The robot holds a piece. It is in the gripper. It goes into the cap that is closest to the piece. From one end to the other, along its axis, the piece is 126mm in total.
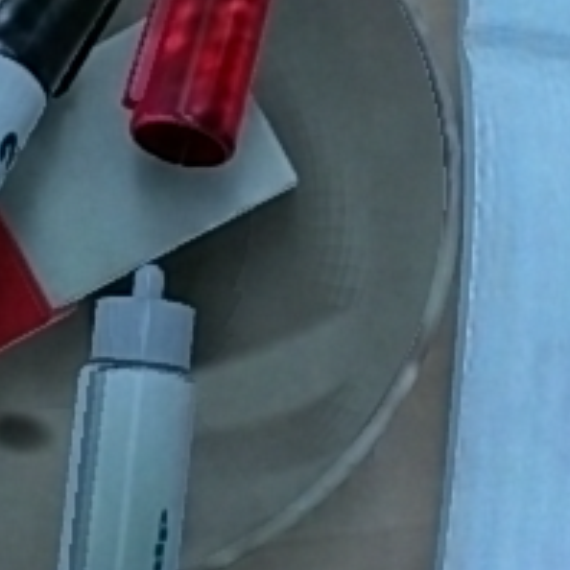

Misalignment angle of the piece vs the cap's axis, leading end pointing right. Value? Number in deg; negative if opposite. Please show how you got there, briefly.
Leading end at (150, 264)
30 mm back along its center line: (122, 521)
If it were straight, that would be at (83, 514)
The difference has a component of 39.7 px right
At about 8.81 px/mm, that's 39.7 / 8.81 = 4.5 mm
Its tail end leans asin(4.5 / 30) = 9° that way, so its leading end points left
So: -9

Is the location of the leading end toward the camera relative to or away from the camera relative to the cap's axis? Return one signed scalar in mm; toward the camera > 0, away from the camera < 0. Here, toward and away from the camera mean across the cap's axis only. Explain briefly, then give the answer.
Leading end at (150, 264), cap at (180, 146)
Gap along the axis ≈ 20.5 mm
Pushed straight in, it lands at (190, 113)
Its miss has a component of 34.1 px toward the camera
Scale that way ≈ 3.33 px/mm
Offset = 34.1 / 3.33 = 10.2 mm
So: +10.2

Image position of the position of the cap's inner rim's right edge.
(225, 158)

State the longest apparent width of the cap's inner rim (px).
93 px

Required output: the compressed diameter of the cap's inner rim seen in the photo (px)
39 px

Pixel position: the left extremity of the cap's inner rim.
(134, 134)

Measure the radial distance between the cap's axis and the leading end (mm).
10.3 mm
